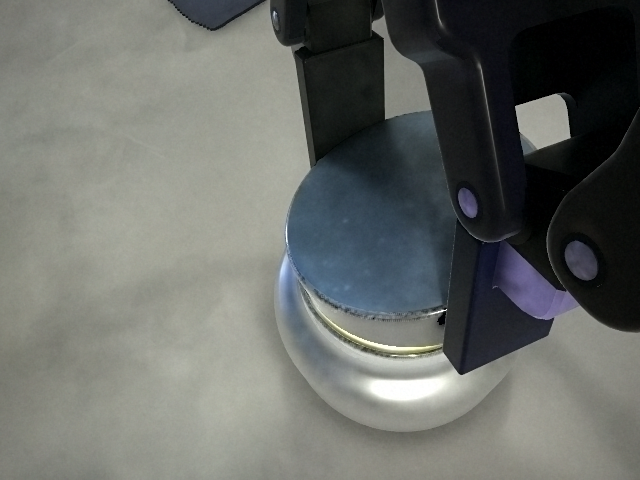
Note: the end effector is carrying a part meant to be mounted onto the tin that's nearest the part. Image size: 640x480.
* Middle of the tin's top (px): x=399, y=253
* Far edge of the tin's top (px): x=405, y=165
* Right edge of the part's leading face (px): x=554, y=220
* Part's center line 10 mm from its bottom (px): x=409, y=208
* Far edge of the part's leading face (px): x=426, y=144
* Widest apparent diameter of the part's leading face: 257 px
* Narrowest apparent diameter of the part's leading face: 199 px
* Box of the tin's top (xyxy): [295, 166, 507, 356]
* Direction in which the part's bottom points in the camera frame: [0.34, 0.59, 0.74]
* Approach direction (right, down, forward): [0.12, 0.45, 0.88]
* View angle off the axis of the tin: 25 degrees
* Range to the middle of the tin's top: 14.4 cm
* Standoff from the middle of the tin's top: 12.8 mm
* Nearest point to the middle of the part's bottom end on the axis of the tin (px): x=399, y=231
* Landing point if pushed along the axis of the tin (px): x=415, y=254
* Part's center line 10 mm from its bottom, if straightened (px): x=419, y=213
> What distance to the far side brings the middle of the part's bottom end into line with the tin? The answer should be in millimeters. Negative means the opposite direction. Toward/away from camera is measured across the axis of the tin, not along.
0.1
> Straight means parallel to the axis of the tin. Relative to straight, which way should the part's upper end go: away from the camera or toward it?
Its upper end should go toward the camera.
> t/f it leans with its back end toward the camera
false
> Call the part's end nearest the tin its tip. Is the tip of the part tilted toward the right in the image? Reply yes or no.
yes
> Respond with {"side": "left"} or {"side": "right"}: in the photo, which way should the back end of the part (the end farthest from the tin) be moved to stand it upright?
{"side": "right"}
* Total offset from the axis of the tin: 4.6 mm
